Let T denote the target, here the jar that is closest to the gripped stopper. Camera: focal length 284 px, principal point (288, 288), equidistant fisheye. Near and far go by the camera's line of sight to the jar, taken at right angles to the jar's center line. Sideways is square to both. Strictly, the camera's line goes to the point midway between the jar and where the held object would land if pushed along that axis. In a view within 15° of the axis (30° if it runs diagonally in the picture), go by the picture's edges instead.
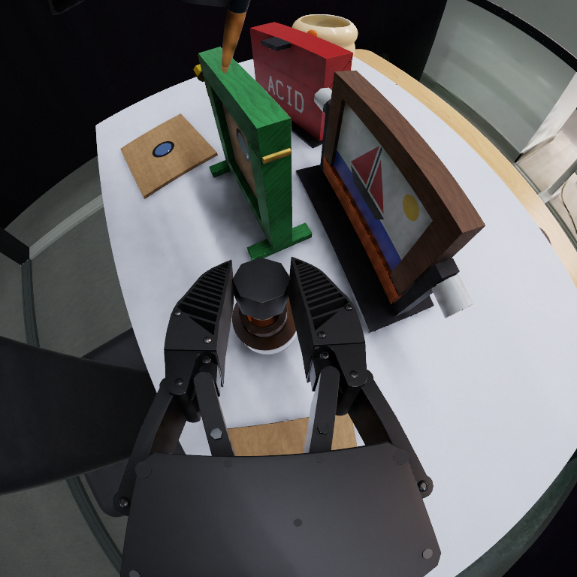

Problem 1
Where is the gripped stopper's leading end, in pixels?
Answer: (262, 307)
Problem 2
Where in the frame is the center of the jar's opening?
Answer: (262, 310)
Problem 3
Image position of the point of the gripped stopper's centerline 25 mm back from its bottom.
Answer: (261, 283)
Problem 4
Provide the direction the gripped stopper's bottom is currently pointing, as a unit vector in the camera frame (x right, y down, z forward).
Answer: [-0.06, 0.60, 0.80]
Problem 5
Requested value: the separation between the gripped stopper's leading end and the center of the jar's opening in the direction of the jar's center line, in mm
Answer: 19.8 mm
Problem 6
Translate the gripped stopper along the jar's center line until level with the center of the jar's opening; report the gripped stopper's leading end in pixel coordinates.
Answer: (265, 315)
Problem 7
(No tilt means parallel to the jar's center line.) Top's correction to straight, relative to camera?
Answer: 14° toward the camera.
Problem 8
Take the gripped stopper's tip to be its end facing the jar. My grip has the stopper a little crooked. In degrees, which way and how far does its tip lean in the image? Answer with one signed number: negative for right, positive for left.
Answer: 10°
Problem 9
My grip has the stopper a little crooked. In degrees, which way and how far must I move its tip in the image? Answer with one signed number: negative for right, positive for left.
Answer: -10°
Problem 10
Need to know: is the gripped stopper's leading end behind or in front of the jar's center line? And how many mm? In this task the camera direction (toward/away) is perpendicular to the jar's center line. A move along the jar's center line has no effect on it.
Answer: in front, 4.3 mm
